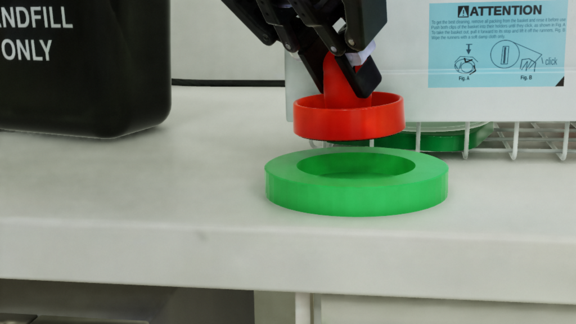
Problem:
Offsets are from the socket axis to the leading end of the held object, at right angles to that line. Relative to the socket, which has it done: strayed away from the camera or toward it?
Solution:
away

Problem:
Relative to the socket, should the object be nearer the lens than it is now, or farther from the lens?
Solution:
Nearer

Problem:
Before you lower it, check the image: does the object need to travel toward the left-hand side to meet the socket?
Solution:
No

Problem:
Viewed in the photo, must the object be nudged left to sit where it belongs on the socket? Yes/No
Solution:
No

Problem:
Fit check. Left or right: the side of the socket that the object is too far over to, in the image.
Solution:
Left

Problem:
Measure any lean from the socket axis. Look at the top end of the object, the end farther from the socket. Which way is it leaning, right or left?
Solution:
Left

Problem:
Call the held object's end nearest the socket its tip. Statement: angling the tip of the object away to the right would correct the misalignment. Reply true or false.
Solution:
false
